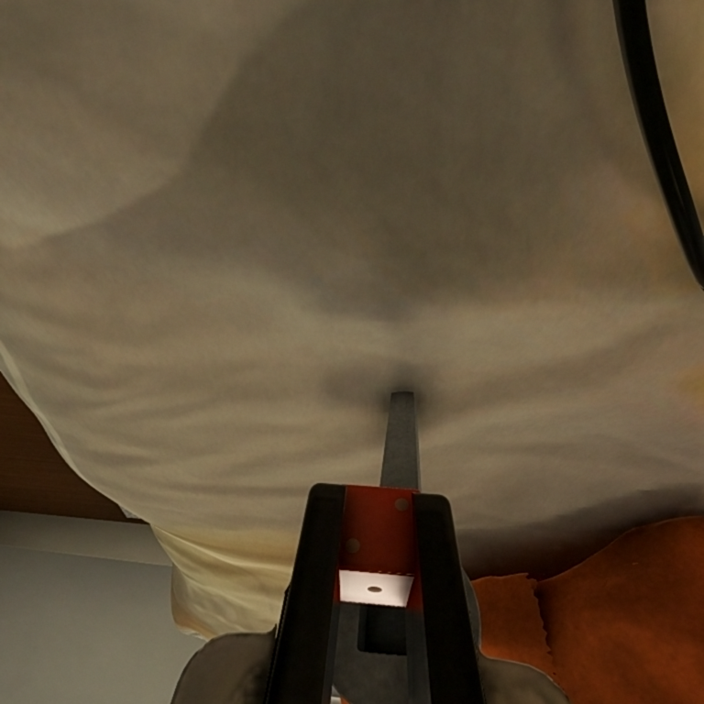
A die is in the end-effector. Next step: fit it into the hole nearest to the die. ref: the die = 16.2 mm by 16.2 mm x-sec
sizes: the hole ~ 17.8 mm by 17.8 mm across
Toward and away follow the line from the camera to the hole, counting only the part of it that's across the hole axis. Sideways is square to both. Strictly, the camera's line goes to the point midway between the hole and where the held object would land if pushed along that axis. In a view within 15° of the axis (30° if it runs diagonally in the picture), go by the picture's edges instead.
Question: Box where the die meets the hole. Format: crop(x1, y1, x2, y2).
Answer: crop(290, 510, 480, 700)
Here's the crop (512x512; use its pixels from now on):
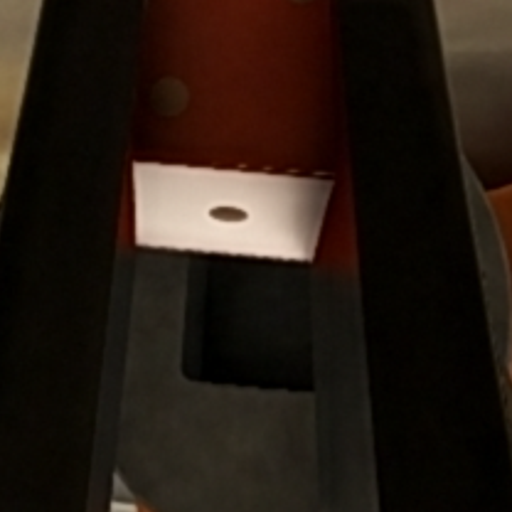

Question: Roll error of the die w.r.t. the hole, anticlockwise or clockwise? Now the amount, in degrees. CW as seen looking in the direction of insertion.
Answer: 2 degrees anticlockwise

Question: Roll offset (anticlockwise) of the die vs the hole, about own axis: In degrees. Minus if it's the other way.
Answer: +2

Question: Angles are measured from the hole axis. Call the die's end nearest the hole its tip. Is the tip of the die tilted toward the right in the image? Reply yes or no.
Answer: no

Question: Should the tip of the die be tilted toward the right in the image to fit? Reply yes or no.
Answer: yes

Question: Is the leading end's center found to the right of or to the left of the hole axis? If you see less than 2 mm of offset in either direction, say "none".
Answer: none

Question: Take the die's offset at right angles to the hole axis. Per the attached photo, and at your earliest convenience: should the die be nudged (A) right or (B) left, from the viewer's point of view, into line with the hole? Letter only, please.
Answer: B
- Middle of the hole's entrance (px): [280, 277]
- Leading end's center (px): [230, 144]
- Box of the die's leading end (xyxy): [112, 35, 339, 270]
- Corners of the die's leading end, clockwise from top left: [136, 35], [335, 50], [339, 270], [112, 249]
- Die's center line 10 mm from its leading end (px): [234, 82]
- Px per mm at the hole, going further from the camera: 11.7
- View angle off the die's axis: 23 degrees
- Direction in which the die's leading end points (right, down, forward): [0.01, 0.75, 0.66]
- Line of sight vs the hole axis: 17 degrees
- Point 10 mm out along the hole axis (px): [265, 243]
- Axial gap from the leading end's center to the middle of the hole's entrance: 33.0 mm
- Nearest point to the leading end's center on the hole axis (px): [222, 146]
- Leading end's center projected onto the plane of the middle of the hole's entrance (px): [286, 275]
